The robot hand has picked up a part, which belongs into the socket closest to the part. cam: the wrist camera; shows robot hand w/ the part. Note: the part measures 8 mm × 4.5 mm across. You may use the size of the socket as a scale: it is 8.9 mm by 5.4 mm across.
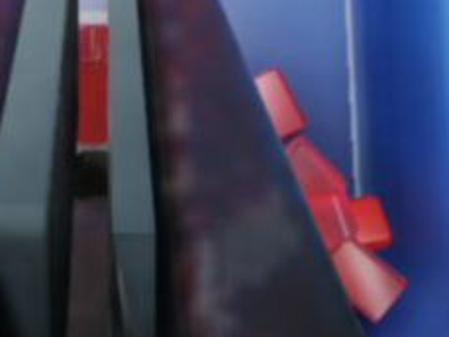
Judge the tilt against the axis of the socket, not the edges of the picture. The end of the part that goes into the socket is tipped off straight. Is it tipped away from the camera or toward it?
away
